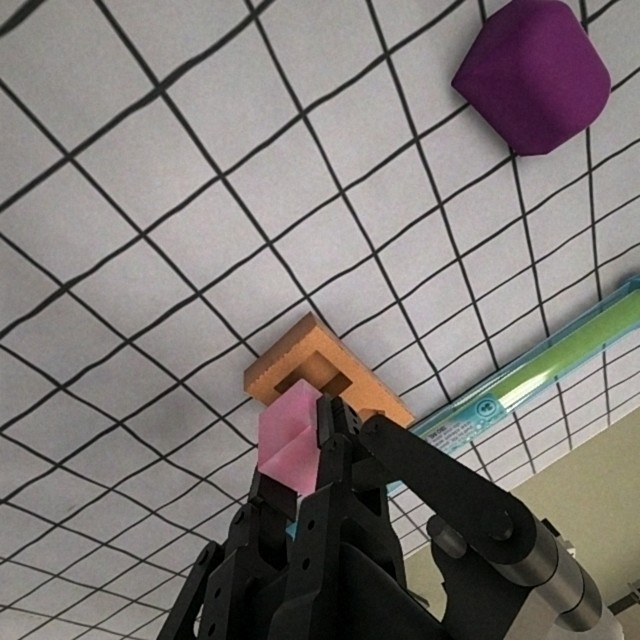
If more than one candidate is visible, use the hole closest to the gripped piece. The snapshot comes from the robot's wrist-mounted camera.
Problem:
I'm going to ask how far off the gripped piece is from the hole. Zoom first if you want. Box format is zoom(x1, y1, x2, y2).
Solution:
zoom(210, 310, 440, 540)
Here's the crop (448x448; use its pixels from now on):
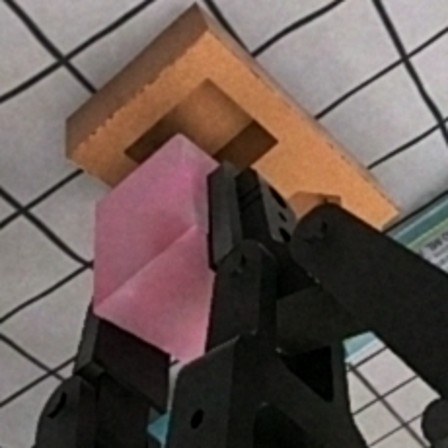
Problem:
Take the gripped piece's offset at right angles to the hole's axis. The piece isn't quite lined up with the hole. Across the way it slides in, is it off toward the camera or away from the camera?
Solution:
away
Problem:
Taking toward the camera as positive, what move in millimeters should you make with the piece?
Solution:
1.2 mm
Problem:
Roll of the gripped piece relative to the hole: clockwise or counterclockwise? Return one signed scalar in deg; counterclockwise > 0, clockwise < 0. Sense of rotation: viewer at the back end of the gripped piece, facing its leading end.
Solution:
+1
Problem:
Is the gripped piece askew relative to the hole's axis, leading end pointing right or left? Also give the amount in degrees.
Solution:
3° right
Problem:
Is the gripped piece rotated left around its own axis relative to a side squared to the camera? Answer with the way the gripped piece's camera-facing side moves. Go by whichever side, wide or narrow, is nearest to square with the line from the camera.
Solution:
Yes
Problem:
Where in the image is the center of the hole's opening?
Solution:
(203, 147)
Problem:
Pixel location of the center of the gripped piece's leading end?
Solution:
(178, 199)
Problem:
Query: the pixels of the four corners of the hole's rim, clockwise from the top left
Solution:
(121, 152), (207, 76), (280, 141), (200, 209)
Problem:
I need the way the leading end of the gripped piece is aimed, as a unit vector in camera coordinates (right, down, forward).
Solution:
[-0.18, -0.43, 0.89]
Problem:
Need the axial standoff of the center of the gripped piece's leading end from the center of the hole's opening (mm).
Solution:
17.1
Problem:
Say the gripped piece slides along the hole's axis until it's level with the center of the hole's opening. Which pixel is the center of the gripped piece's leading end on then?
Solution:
(168, 161)
